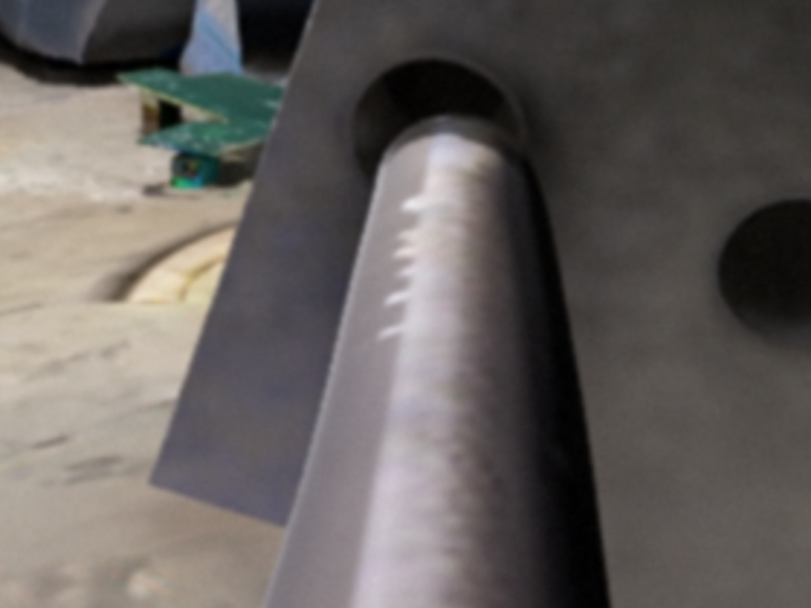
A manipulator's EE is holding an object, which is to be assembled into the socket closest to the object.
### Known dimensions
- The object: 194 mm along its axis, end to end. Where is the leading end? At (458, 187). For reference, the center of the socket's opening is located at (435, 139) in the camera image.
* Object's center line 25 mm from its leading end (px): (457, 288)
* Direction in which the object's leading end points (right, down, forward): [-0.03, -0.29, 0.96]
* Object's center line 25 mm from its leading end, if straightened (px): (454, 272)
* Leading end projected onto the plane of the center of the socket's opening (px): (458, 184)
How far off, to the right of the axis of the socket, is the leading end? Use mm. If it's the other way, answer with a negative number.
3.1
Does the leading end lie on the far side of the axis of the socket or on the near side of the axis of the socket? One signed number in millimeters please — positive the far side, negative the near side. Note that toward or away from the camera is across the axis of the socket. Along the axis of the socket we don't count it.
5.1
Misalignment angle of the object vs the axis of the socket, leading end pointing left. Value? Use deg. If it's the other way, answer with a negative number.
1
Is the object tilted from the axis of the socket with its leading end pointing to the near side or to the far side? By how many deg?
Near side, 4°
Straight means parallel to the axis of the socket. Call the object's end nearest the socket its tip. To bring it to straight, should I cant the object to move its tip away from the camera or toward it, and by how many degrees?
Tip away from the camera, 4°
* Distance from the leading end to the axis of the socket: 5.9 mm
